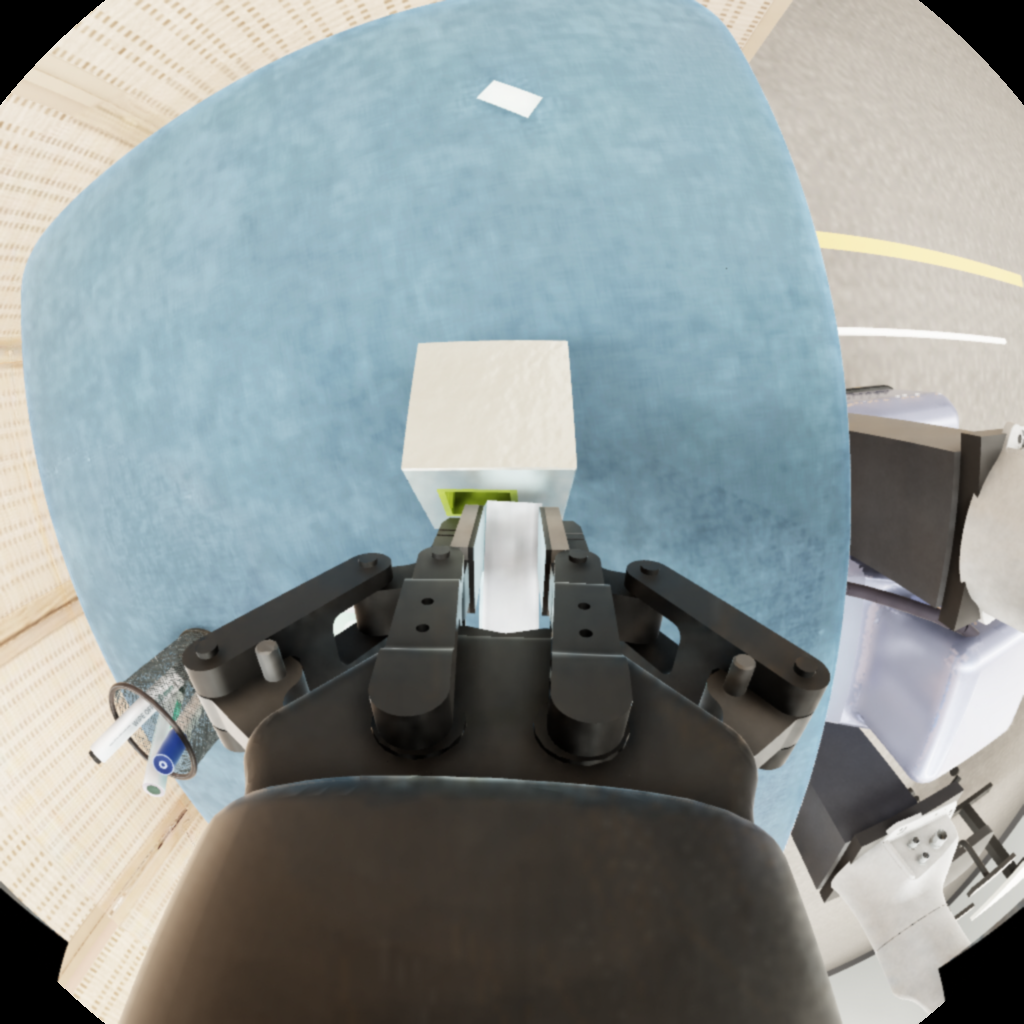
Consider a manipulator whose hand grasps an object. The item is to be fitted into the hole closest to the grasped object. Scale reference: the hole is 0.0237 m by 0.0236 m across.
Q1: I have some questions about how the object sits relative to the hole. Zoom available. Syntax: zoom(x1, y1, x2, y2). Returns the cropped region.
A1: zoom(420, 450, 630, 660)
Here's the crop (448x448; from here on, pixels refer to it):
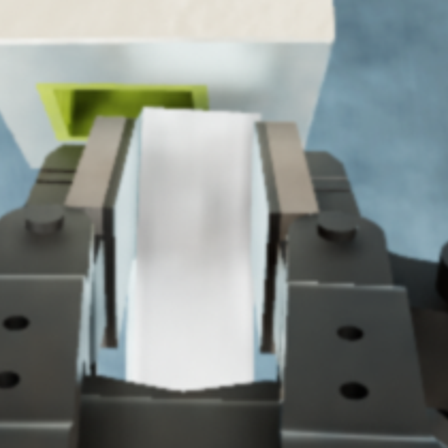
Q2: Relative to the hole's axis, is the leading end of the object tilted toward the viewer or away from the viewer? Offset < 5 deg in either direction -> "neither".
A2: neither
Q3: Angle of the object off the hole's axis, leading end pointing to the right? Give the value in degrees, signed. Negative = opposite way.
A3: -0.2
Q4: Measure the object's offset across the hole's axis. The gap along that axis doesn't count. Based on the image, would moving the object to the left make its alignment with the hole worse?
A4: No
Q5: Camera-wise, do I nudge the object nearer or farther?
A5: farther
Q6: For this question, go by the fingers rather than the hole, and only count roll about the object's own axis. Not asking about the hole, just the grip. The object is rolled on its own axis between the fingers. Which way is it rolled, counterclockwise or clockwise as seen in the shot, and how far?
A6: Clockwise, 8.7°
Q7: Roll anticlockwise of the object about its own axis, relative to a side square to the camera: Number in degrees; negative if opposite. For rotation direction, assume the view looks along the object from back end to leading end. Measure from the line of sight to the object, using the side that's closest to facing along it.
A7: -8.5
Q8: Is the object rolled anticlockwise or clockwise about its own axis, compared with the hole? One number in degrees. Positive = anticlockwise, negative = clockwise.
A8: -9.4
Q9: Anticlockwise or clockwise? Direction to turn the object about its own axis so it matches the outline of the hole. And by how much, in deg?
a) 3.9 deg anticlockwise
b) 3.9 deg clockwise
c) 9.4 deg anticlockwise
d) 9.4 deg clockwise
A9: c
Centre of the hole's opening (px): [127, 115]
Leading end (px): [193, 123]
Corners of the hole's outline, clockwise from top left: [50, 89], [193, 88], [195, 137], [69, 137]
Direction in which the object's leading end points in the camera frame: [0.00, -0.94, 0.35]
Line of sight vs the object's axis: 68.8 deg
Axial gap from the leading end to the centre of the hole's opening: 2 mm
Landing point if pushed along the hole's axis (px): [193, 111]
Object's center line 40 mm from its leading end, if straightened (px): [192, 354]
